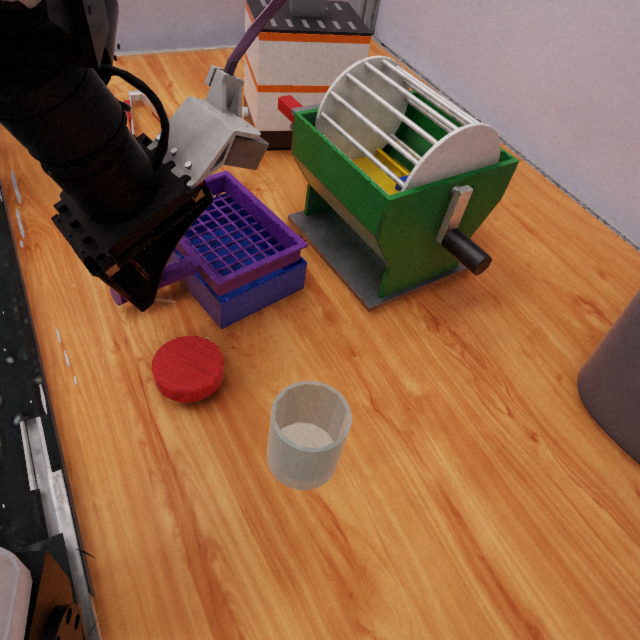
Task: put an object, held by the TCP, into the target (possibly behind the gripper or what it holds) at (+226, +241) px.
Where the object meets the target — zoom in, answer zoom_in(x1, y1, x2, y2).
zoom_in(30, 100, 340, 410)
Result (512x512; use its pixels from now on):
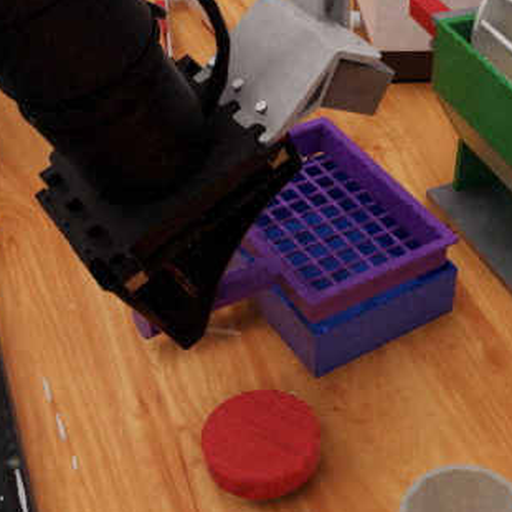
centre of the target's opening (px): (323,233)
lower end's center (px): (318,227)
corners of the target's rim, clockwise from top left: (197,199), (329,153), (452,267), (316,331)
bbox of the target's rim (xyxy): [197, 153, 452, 331]
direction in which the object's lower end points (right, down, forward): [-0.15, 0.65, 0.75]
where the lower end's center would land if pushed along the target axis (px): (318,239)
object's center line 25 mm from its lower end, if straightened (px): (317,195)

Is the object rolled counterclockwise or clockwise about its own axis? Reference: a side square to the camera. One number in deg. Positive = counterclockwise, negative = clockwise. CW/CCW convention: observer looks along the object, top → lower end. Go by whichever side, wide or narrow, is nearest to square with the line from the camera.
33.6

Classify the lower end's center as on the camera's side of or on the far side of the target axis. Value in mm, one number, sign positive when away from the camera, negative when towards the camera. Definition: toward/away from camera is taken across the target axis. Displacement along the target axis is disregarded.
-5.6

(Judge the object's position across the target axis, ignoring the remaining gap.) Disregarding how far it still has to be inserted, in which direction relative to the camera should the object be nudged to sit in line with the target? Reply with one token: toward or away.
away

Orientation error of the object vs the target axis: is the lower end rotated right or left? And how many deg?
left, 1.4°
